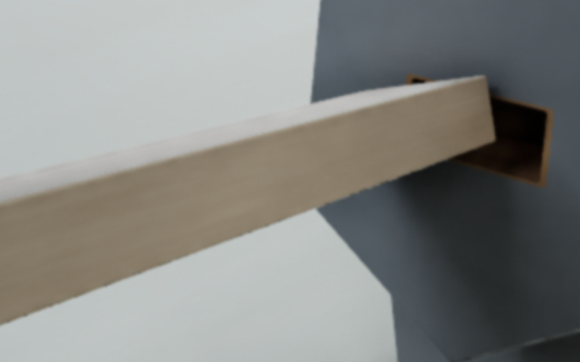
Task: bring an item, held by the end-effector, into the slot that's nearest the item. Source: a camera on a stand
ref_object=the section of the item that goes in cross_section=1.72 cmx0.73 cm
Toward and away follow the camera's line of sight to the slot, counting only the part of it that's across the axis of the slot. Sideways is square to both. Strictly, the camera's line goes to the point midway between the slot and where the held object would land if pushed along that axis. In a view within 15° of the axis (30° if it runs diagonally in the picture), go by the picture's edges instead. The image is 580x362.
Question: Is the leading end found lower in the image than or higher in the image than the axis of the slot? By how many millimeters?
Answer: Higher, 3.2 mm
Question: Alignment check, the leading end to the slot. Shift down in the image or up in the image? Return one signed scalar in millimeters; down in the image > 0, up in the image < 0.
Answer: 3.2
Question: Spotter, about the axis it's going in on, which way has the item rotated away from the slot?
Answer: Counterclockwise
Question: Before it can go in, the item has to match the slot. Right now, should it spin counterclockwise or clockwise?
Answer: clockwise
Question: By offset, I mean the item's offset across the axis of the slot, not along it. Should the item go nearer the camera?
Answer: Yes
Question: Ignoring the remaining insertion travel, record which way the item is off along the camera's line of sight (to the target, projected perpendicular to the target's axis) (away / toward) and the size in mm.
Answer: Away, 4.2 mm
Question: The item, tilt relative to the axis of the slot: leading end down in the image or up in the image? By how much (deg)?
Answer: Down, 1.5 deg
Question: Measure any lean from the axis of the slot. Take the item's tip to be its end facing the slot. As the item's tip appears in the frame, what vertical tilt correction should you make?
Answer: Tip tilted up
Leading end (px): [429, 114]
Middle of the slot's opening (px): [473, 128]
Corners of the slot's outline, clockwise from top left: [412, 77], [547, 111], [539, 183], [405, 145]
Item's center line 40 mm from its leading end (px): [134, 202]
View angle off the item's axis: 36.5 deg
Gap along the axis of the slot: 1.3 mm
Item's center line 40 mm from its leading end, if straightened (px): [136, 216]
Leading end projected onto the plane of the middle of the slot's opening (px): [435, 112]
